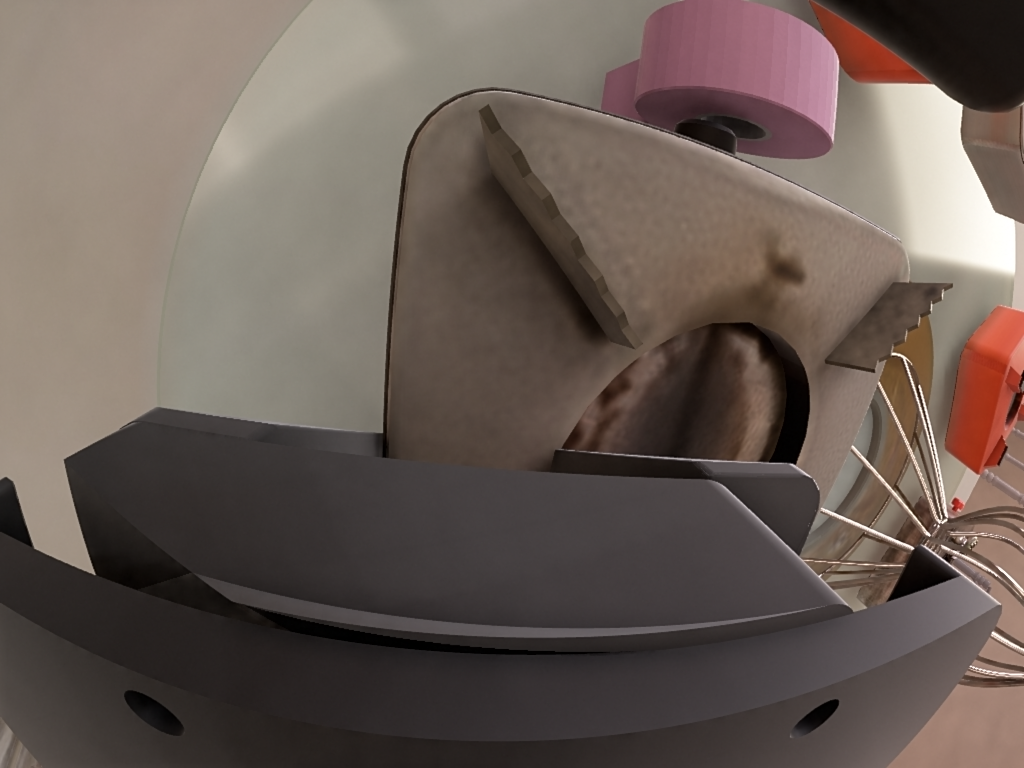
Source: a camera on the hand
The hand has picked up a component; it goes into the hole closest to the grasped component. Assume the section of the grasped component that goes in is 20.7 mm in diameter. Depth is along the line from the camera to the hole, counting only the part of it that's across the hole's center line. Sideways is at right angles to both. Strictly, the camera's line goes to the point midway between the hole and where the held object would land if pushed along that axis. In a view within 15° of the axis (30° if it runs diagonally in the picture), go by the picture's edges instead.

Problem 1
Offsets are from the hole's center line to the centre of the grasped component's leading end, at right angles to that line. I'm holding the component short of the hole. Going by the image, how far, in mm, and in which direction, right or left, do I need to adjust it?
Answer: 8.3 mm, right

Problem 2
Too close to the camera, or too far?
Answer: Too close.

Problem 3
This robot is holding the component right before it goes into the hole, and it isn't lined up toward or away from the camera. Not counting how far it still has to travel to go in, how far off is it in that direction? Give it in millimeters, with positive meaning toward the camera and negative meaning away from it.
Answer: +8.7 mm

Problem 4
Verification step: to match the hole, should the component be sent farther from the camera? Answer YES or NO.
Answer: YES

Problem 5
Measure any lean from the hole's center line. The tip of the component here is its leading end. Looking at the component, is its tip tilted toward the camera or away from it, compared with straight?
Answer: toward
